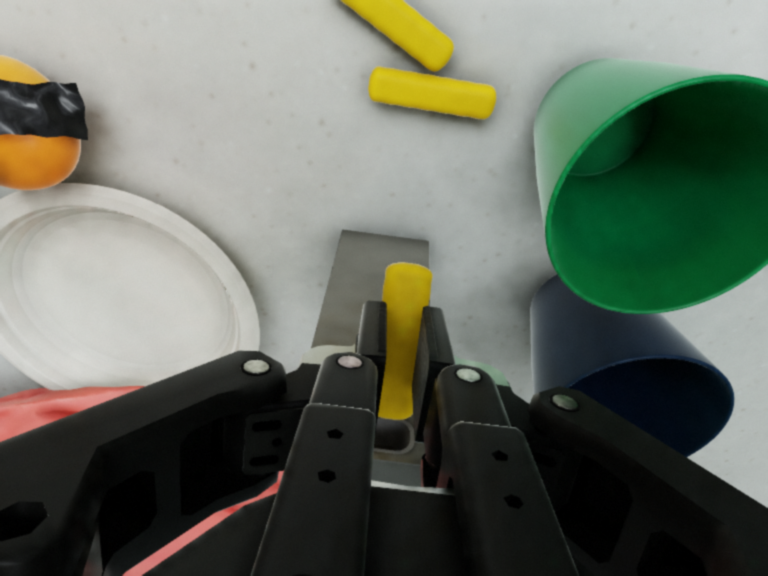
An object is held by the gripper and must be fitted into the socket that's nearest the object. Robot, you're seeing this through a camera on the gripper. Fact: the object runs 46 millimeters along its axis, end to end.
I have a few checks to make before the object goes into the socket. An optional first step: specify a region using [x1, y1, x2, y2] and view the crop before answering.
[200, 220, 530, 550]
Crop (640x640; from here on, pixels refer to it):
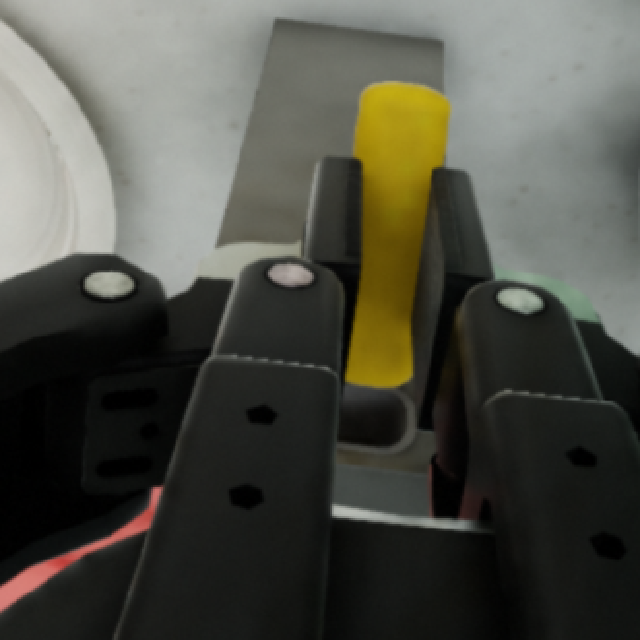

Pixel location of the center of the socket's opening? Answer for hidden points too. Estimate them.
[360, 415]

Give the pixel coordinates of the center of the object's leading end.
[367, 382]

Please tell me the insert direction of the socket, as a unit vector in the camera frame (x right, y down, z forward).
[-0.11, 0.79, 0.60]

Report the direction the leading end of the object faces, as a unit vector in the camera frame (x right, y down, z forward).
[-0.13, 0.99, 0.07]

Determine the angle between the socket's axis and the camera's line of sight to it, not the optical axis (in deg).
37°

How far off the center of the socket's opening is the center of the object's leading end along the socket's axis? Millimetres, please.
13 mm

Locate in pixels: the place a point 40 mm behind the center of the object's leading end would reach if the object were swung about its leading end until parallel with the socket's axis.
[405, 181]

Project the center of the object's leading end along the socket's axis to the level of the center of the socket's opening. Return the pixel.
[357, 434]

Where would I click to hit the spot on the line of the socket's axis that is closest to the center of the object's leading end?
[370, 363]

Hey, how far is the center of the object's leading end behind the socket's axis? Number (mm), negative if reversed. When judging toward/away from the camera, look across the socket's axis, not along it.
-4

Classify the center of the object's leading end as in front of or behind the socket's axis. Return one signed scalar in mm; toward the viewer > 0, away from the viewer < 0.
4

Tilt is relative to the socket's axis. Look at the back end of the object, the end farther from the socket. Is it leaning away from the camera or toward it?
Away
